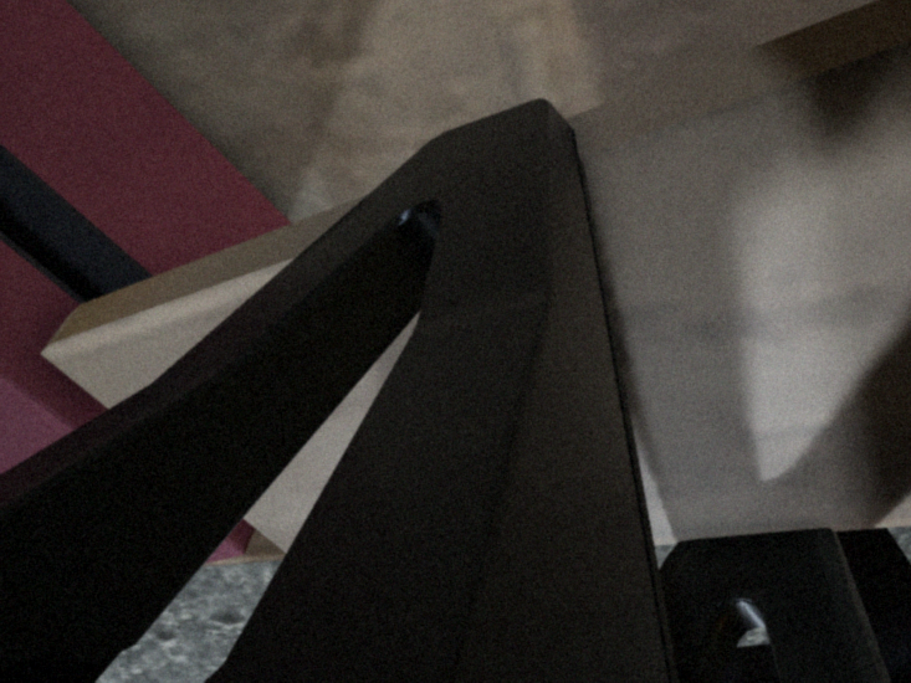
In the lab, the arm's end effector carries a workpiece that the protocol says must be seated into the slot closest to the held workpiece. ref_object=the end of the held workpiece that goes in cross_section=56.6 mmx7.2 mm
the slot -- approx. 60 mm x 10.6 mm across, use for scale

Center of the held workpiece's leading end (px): (197, 454)
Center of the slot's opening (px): (105, 279)
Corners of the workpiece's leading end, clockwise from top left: (65, 313), (323, 534), (307, 572), (37, 352)
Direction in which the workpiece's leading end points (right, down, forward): [-0.80, 0.20, 0.56]
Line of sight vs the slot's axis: 36.9°
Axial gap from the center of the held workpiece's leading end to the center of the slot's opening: 7.2 mm
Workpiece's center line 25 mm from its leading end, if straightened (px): (309, 415)
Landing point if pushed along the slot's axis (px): (168, 464)
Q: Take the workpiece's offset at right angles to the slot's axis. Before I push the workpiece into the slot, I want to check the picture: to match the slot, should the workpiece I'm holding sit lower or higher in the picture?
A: higher
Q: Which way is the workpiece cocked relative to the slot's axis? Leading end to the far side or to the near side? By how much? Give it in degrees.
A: 0.5° to the near side
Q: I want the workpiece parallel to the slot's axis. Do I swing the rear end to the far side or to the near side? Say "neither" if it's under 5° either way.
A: neither
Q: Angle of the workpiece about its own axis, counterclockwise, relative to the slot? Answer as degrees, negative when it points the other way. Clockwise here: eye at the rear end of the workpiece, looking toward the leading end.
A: +0.4
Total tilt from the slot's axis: 5.3°
